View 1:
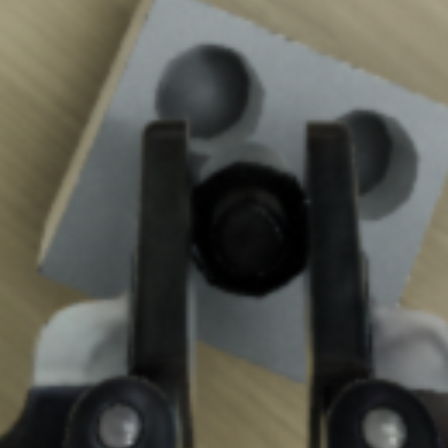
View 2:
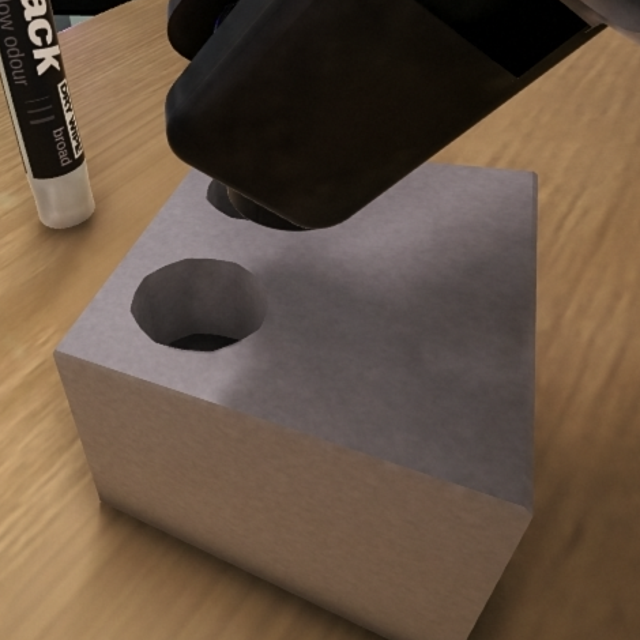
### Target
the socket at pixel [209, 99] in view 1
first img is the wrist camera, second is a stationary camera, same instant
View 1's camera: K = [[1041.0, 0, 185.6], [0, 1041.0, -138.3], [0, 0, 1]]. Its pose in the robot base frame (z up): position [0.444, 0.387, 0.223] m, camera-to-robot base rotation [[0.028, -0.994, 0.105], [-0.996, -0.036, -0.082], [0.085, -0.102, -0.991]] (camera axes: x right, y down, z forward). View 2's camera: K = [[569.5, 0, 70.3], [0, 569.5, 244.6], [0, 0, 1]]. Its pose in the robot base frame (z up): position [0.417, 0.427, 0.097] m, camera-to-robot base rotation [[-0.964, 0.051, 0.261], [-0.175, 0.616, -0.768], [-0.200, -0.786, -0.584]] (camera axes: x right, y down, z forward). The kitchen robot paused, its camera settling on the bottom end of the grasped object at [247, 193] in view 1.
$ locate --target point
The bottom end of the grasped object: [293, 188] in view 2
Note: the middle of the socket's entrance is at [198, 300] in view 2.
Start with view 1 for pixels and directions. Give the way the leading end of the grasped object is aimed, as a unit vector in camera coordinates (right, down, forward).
[0.04, 0.09, 0.99]
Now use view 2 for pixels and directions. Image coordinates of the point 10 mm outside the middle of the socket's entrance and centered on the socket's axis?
[192, 245]
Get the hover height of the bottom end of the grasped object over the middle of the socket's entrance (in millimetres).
14.6 mm
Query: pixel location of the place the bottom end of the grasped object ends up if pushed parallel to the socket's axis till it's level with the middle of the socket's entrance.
[290, 275]
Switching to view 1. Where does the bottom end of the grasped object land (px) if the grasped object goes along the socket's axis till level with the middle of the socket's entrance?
[234, 175]
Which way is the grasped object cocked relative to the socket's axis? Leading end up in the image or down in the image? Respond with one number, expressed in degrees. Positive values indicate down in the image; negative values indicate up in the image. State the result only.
-1
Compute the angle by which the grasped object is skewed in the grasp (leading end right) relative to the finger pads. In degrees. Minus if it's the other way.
-1
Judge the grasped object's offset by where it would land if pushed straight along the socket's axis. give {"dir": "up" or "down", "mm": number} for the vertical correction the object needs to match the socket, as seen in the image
{"dir": "up", "mm": 13.0}
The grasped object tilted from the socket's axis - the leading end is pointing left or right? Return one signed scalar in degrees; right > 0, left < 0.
7
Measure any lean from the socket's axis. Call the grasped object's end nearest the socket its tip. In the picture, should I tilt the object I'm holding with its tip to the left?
Yes
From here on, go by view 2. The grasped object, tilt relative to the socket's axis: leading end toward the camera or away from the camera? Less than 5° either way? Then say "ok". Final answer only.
away
